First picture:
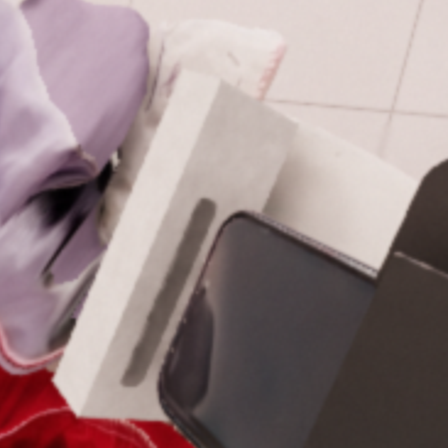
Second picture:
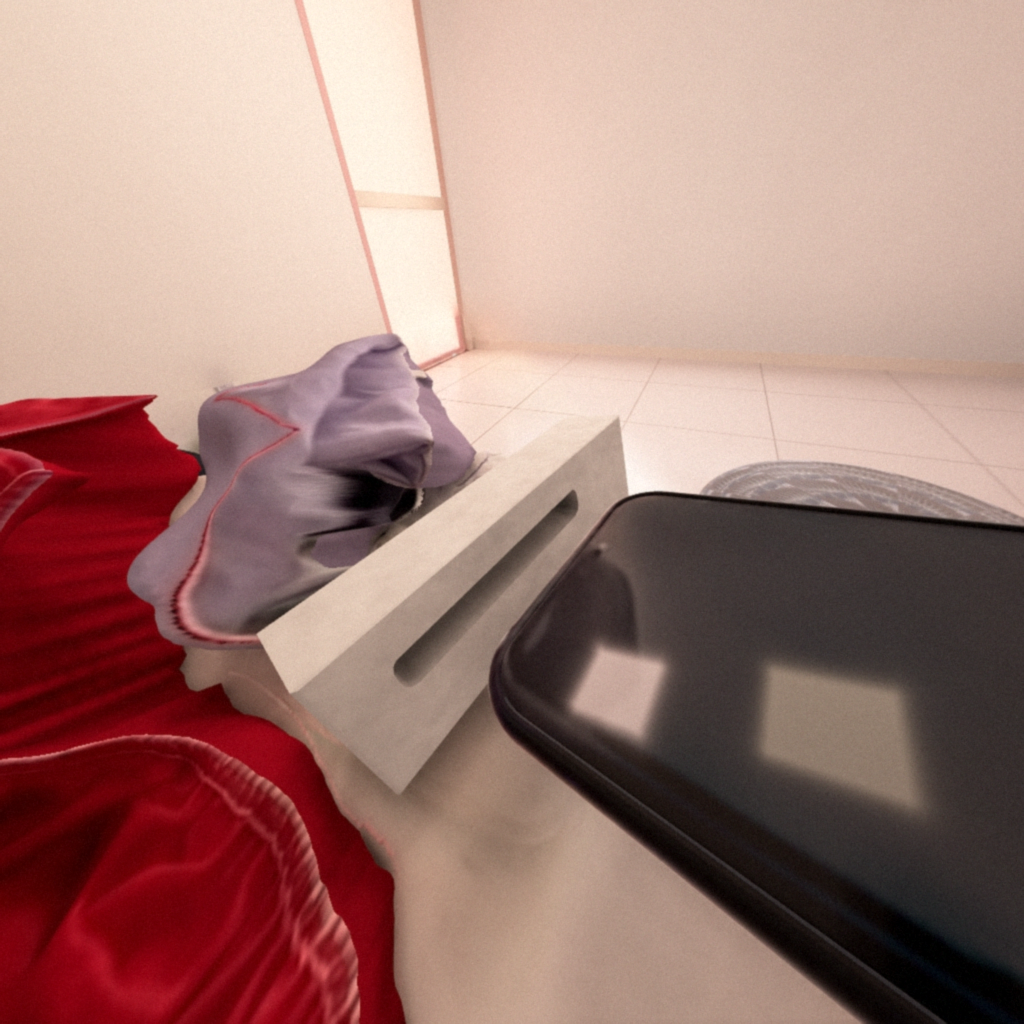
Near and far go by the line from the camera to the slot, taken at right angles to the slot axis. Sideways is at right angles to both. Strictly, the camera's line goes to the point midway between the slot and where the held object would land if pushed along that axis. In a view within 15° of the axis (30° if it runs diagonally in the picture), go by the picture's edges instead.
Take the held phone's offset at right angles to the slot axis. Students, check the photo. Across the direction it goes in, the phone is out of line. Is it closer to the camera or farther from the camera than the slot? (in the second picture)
Farther
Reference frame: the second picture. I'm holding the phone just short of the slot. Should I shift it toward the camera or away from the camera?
I should shift it toward the camera.
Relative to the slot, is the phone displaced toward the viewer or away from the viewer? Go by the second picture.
Away from the viewer
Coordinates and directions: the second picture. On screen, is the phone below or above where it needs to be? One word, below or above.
above
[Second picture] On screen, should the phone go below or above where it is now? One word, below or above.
below
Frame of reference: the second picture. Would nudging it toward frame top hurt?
Yes
